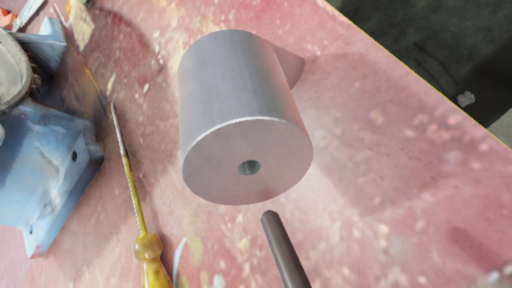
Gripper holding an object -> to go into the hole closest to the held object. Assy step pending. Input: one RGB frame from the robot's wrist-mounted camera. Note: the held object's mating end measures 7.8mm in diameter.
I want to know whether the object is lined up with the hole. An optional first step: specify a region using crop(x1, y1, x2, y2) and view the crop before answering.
crop(140, 78, 350, 288)
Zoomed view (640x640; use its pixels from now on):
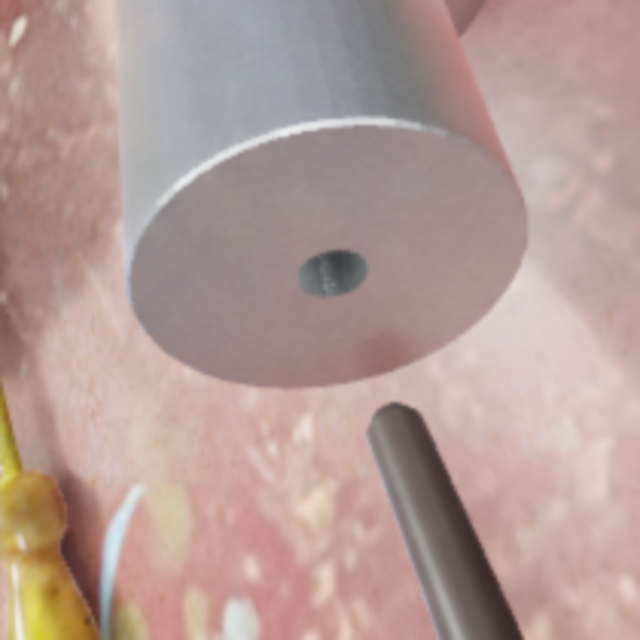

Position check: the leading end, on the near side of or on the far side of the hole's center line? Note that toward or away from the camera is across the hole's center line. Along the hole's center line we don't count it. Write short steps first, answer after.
Leading end at [389, 413], hole at [332, 274]
Gap along the axis ≈ 17.8 mm
Pushed straight in, it lands at [360, 290]
Its miss has a component of 22.0 px to the far side
Scale that way ≈ 5.06 px/mm
Offset = 22.0 / 5.06 = 4.3 mm
Answer: far side

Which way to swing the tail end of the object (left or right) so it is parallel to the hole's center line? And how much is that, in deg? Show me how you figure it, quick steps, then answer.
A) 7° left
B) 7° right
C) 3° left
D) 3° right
Leading end at [389, 413]
20 mm back along its center line: [454, 574]
If it were straight, that would be at [429, 585]
The difference has a component of 26.4 px right
At about 10.08 px/mm, that's 26.4 / 10.08 = 2.6 mm
Its tail end leans asin(2.6 / 20) = 7° that way, so its leading end points left
Answer: A
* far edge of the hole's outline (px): [337, 296]
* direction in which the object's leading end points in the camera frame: [-0.30, -0.65, 0.69]
